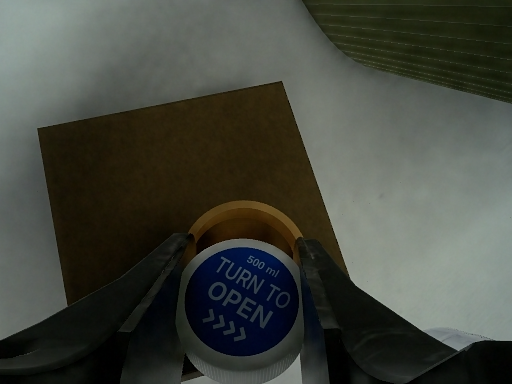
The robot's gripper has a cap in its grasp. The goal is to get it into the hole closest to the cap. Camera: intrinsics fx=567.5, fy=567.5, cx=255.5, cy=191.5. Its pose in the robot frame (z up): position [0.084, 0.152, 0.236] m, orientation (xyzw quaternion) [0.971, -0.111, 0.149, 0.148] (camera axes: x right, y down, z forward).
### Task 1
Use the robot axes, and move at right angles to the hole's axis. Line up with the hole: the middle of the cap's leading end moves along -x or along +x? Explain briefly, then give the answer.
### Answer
Move right ≈ 2.2 mm, along [0.94, -0.23, 0.25]
Move down in the image ≈ -19.7 mm, along [-0.34, -0.75, 0.57]
x: 2.2 × 0.94 + -19.7 × -0.34 = 8.8 mm
=> +x
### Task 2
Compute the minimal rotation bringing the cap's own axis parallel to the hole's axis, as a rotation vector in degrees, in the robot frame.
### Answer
[11, 2, -1]
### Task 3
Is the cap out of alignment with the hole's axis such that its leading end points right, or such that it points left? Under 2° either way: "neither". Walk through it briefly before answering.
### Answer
Leading end at (242, 320)
10 mm back along its center line: (242, 306)
If it were straight, that would be at (246, 313)
The difference has a component of 4.2 px left
At about 4.46 px/mm, that's 4.2 / 4.46 = 0.9 mm
Its back end leans asin(0.9 / 10) = 5° that way, so its leading end points right
=> right
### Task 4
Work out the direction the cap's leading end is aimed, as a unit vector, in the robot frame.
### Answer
[0.08, -0.75, -0.65]
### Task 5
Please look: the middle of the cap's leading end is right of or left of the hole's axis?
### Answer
left
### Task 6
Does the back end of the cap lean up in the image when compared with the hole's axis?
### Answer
yes
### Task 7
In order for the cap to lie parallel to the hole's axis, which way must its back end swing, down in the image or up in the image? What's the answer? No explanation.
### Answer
down
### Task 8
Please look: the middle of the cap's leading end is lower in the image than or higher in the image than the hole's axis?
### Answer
lower
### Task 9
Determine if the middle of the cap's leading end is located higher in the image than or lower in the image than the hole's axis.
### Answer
lower
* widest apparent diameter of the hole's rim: 114 px
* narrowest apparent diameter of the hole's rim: 110 px
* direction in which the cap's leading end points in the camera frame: [0.00, 0.51, 0.86]
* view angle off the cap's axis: 18°
